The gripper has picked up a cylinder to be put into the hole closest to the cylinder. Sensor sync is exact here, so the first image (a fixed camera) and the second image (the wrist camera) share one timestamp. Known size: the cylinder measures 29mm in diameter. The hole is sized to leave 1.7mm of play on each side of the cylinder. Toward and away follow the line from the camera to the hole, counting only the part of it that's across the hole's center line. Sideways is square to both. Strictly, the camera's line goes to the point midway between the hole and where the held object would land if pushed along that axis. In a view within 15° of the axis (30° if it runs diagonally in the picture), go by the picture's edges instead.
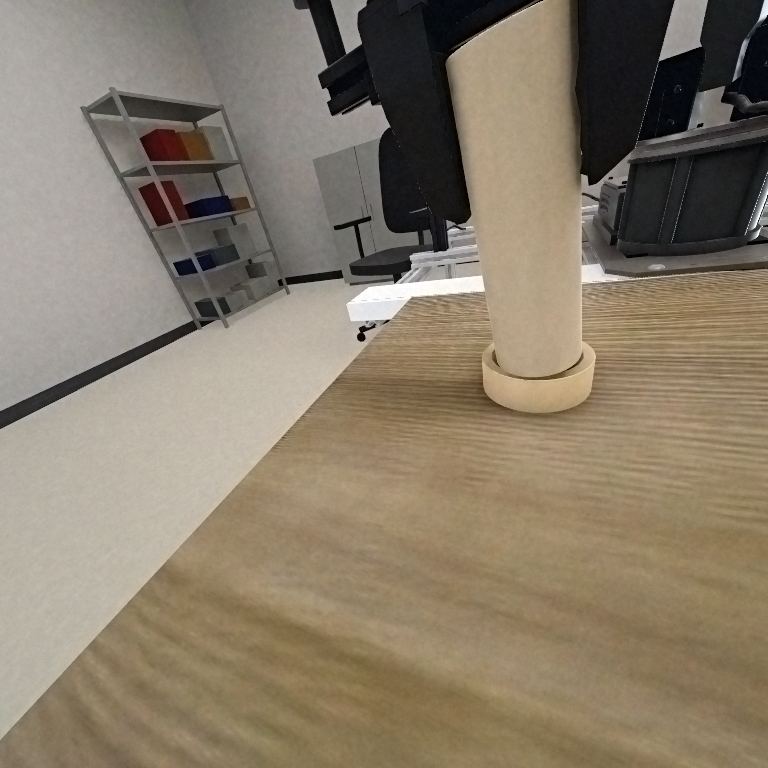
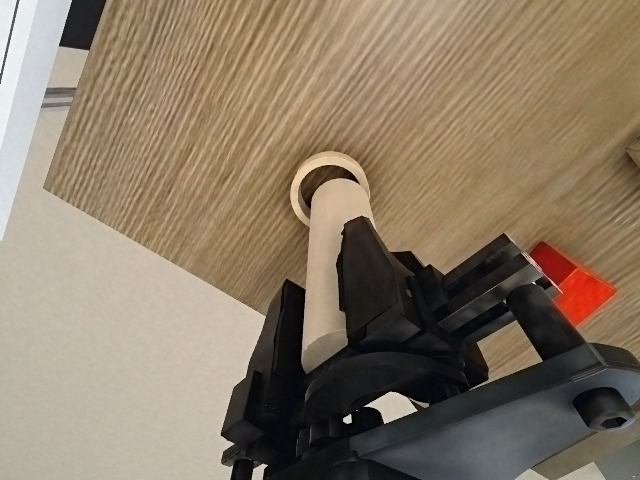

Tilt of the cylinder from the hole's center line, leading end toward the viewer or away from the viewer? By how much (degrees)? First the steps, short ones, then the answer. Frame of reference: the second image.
If it were straight, the cylinder would be seen about 20° from end-on
It's seen about 29° from end-on
Its back end leans 29 - 20 = 9° away from the viewer, so its leading end points toward the viewer
Answer: 9 degrees toward
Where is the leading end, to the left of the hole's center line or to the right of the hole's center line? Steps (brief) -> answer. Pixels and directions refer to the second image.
Leading end at (339, 204), hole at (329, 197)
Gap along the axis ≈ 2.9 mm
Pushed straight in, it lands at (339, 202)
Its miss has a component of 10.1 px to the right
Scale that way ≈ 1.95 px/mm
Offset = 10.1 / 1.95 = 5.2 mm
Answer: Right
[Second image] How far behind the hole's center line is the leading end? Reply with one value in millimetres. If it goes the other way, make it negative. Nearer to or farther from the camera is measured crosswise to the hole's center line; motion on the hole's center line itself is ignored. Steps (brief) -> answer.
The second image: leading end at (339, 204), hole at (329, 197)
The first image: leading end at (536, 354), hole at (535, 353)
Let g be the gap along the axis, d the offset away from the second image's camera, and s the offset to the right in the second image
s ≈ 5.2 mm
In the second image it looks 3.6 mm out along the axis: 0.32 g + 0.95 d - 0.05 s = 3.6
In the first image it looks -0.2 mm out along the axis: 0.88 g - 0.28 d - 0.37 s = -0.2
Solving: g = 2.9 mm, d = 3.1 mm
Answer: 3.1
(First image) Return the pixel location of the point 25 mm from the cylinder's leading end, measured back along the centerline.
(531, 293)
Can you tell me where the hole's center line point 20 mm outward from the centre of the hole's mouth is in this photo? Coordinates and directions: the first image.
(537, 305)
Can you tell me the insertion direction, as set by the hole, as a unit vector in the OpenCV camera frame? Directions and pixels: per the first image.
[0.20, 0.84, 0.50]
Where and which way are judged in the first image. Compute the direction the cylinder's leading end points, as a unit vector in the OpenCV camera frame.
[0.33, 0.77, 0.54]
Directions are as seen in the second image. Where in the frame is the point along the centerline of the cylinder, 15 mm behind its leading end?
(341, 220)
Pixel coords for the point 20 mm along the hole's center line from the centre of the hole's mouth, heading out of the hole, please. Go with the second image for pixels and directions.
(329, 211)
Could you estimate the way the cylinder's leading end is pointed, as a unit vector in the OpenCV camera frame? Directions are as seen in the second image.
[0.01, -0.57, 0.82]
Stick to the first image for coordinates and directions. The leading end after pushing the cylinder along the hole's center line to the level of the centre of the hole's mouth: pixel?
(536, 360)
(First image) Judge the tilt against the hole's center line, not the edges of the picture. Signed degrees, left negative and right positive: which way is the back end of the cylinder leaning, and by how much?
-6°
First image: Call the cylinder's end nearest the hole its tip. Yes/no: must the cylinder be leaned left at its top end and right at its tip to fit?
no
